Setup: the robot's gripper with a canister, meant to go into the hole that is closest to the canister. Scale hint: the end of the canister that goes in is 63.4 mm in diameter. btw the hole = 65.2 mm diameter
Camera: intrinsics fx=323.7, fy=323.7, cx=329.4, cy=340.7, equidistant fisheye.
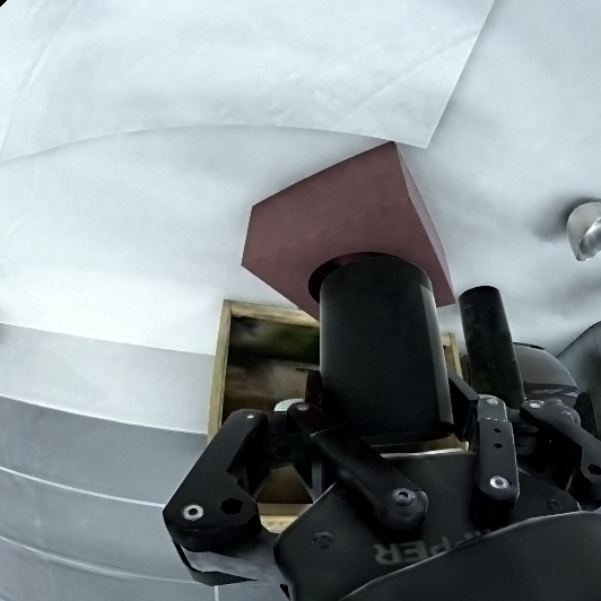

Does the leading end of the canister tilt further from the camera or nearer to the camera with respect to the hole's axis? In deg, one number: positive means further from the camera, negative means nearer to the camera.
-0.7

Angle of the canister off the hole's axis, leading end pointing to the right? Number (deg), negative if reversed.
-0.4

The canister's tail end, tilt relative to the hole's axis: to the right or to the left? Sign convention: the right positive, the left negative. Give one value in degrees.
0.4

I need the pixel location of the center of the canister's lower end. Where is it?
[375, 289]

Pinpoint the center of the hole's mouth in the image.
[364, 287]

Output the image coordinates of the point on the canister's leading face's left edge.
[321, 293]

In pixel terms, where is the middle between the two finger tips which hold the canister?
[379, 383]

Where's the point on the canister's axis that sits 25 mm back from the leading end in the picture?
[379, 329]

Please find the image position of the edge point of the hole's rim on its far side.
[367, 313]

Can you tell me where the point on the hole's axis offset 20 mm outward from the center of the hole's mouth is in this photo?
[366, 317]

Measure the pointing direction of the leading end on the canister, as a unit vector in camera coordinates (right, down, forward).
[-0.02, -0.92, 0.39]

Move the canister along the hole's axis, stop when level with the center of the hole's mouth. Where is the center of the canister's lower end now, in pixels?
[375, 283]

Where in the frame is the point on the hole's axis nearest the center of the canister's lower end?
[364, 293]
